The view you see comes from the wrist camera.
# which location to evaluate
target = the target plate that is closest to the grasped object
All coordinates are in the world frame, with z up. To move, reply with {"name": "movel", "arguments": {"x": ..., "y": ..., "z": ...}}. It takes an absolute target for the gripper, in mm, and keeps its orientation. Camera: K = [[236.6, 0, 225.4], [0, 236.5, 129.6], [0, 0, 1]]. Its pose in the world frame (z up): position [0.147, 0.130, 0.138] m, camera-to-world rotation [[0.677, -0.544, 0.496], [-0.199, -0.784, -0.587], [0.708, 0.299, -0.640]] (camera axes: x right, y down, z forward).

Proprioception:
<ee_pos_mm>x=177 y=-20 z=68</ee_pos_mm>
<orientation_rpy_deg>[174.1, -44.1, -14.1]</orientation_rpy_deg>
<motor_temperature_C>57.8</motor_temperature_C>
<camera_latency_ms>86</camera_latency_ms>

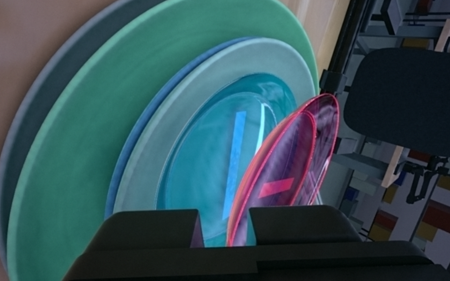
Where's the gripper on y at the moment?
-20

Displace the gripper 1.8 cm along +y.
{"name": "movel", "arguments": {"x": 177, "y": -2, "z": 68}}
